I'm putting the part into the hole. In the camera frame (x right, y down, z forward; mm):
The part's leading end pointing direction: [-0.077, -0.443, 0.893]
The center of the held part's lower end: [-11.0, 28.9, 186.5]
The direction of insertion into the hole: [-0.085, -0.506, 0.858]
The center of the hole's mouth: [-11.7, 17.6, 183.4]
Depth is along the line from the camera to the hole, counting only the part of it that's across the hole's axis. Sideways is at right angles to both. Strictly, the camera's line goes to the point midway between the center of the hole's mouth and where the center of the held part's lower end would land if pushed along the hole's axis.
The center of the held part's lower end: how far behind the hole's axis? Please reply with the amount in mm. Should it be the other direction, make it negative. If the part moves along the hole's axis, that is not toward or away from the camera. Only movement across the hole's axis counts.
11

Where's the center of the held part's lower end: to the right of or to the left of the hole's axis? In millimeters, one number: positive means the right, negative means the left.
0

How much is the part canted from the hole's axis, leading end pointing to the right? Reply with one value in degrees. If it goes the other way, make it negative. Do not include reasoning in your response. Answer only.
0

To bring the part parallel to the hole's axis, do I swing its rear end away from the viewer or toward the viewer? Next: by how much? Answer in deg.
4° away
